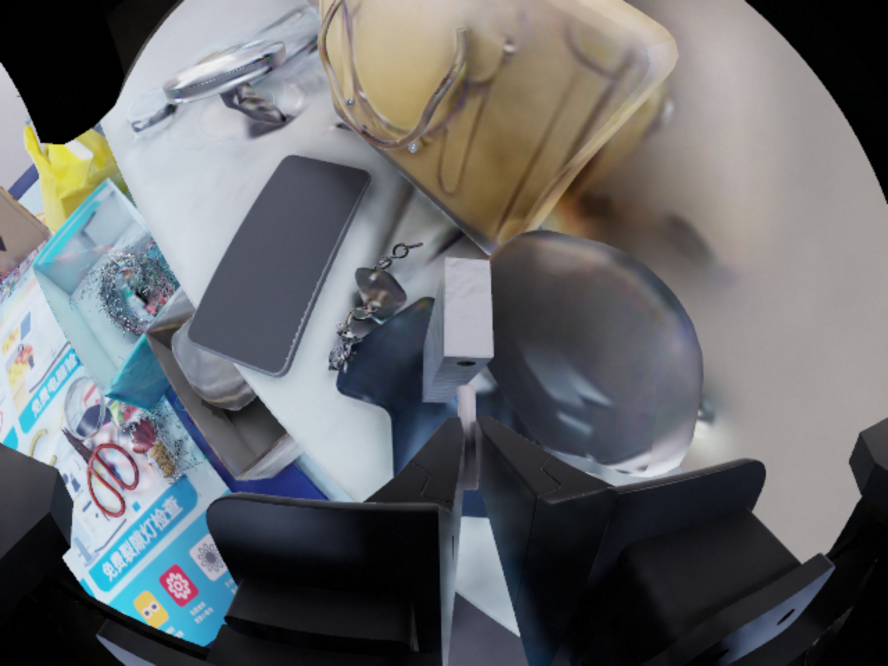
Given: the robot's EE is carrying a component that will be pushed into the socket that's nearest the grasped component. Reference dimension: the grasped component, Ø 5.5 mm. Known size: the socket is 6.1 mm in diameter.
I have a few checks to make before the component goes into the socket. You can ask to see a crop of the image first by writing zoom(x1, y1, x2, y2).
zoom(390, 330, 560, 500)
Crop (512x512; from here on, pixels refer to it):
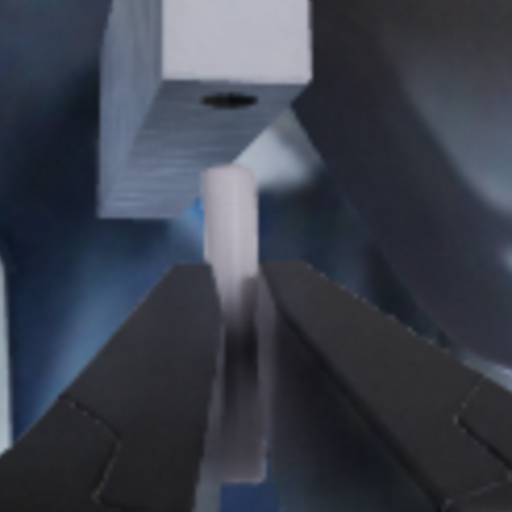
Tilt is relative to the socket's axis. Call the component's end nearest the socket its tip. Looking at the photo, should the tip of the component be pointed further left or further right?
It should be pointed further right.
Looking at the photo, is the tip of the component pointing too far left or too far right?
It's pointing too far left.
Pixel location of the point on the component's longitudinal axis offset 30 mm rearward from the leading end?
x=236, y=456
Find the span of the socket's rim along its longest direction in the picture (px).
60 px
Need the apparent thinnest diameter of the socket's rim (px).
14 px
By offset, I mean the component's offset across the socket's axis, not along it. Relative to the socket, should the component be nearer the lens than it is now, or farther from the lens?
Nearer
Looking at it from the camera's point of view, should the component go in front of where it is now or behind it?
front
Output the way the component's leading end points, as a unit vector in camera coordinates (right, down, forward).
[-0.01, -0.92, 0.40]
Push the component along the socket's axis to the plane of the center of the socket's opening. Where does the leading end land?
x=228, y=112
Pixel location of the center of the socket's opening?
x=229, y=101
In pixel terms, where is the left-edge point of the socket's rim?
x=199, y=101
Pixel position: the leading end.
x=228, y=170
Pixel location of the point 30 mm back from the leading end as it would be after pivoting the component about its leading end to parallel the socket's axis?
x=227, y=455
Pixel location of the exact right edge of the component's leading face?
x=254, y=169
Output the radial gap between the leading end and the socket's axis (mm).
5.1 mm
